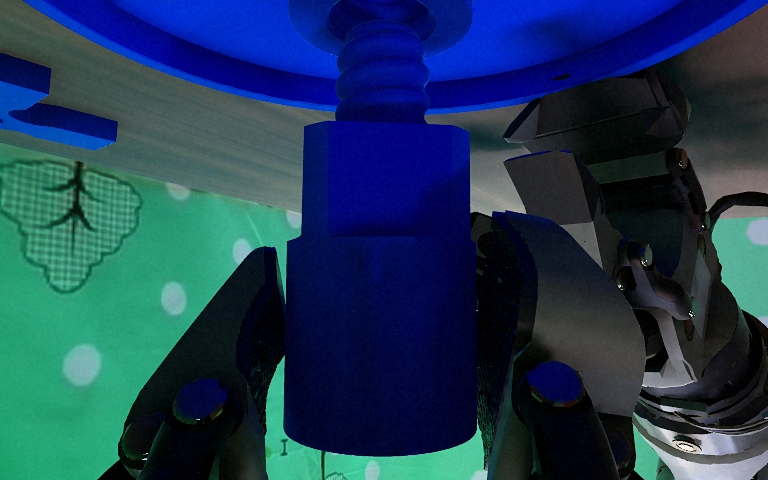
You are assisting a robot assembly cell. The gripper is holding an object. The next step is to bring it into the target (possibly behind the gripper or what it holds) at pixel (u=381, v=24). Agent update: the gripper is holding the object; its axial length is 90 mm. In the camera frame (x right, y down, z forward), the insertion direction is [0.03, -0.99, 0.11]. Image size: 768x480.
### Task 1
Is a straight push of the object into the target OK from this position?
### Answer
No. Swing the object's back end 3° closer to the camera, pivoting on its leading end. Then push it straight in.
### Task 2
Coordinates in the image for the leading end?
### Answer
(382, 36)
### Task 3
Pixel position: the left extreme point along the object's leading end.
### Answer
(345, 35)
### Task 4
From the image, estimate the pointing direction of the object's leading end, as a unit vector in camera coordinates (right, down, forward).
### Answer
[0.01, -1.00, 0.07]
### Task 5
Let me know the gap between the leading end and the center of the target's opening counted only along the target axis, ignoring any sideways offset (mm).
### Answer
3.2
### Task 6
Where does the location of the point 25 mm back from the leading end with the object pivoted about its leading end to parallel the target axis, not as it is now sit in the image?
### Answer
(379, 138)
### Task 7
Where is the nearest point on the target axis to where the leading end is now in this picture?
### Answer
(381, 37)
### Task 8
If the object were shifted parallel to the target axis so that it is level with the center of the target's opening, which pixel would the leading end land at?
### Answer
(383, 23)
